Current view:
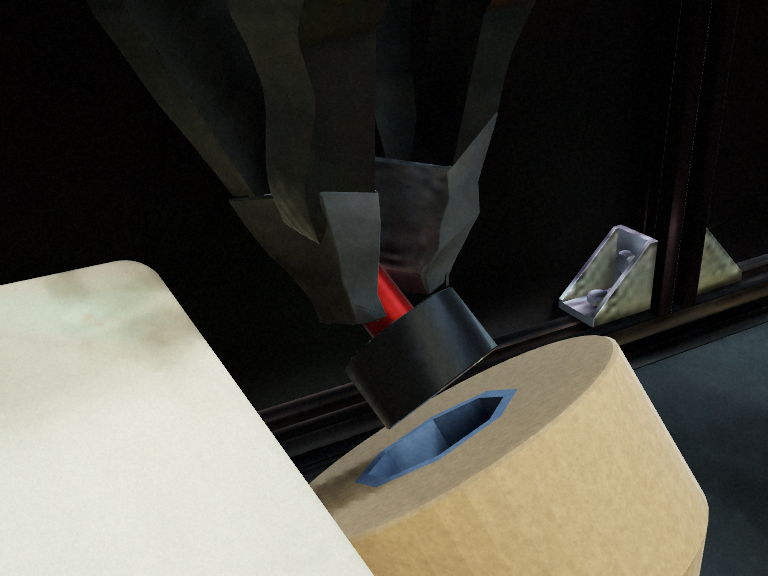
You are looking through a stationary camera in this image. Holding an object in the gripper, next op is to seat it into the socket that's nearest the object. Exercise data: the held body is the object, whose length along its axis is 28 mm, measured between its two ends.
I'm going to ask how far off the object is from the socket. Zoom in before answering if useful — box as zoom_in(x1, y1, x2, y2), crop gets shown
zoom_in(260, 176, 660, 576)
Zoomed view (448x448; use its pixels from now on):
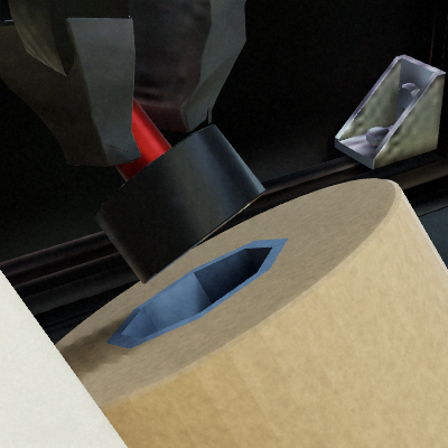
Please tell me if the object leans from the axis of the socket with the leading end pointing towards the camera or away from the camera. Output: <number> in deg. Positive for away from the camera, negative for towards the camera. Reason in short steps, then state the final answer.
If it were straight, the object would be seen about 80° from end-on
It's seen about 91° from end-on
Its back end leans 91 - 80 = 11° away from the camera, so its leading end points towards the camera
Answer: -11
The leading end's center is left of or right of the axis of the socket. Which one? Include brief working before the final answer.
Leading end at [205, 238], socket at [196, 290]
Gap along the axis ≈ 8.0 mm
Pushed straight in, it lands at [229, 279]
Its miss has a component of 33.8 px right
Scale that way ≈ 5.88 px/mm
Offset = 33.8 / 5.88 = 5.7 mm
Answer: Right
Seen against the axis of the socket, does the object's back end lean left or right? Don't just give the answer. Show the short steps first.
Leading end at [205, 238]
10 mm back along its center line: [168, 190]
If it were straight, that would be at [174, 186]
The difference has a component of 7.0 px left
At about 5.96 px/mm, that's 7.0 / 5.96 = 1.2 mm
Its back end leans asin(1.2 / 10) = 7° that way, so its leading end points right
Answer: Left
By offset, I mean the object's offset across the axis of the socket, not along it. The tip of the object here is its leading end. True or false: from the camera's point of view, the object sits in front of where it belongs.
True
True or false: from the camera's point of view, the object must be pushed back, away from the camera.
True
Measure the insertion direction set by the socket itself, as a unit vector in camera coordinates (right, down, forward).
[0.50, 0.86, 0.04]
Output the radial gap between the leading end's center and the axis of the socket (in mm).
7.7 mm
